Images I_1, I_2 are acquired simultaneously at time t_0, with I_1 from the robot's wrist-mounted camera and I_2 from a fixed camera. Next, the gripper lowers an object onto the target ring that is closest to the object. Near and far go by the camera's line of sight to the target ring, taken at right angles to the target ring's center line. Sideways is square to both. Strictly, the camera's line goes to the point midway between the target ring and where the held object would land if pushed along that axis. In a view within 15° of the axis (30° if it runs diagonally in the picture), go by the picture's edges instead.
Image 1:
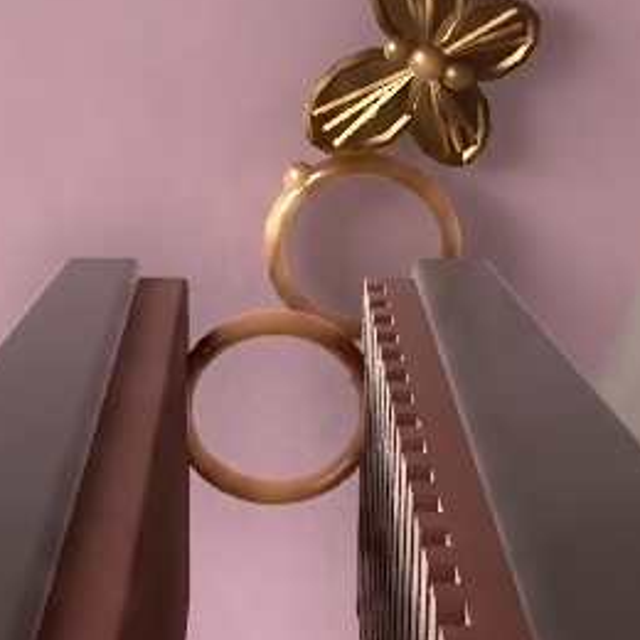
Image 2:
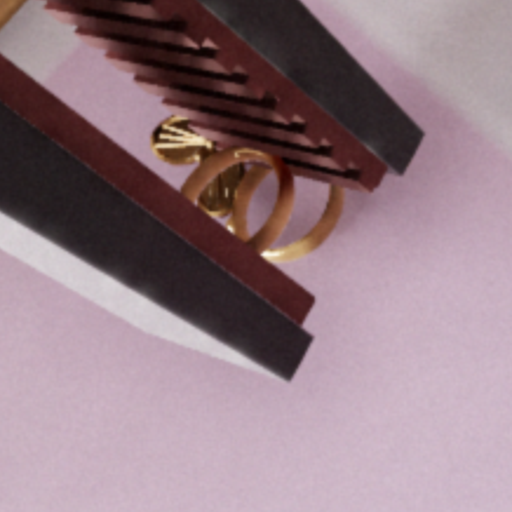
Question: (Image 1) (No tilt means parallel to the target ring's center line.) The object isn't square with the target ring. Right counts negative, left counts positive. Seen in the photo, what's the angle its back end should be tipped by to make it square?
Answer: 3°

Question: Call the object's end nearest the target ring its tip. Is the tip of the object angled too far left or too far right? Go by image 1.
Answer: Too far left

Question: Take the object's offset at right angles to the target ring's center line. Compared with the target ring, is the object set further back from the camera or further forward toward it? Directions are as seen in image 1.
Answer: Further back

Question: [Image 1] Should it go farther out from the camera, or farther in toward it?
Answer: Farther in toward the camera, 5.3 mm.

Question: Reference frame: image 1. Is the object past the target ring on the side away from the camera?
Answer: Yes

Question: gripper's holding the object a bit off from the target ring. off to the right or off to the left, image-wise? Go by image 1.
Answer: to the left

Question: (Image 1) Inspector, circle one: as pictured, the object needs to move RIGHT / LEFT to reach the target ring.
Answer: Right
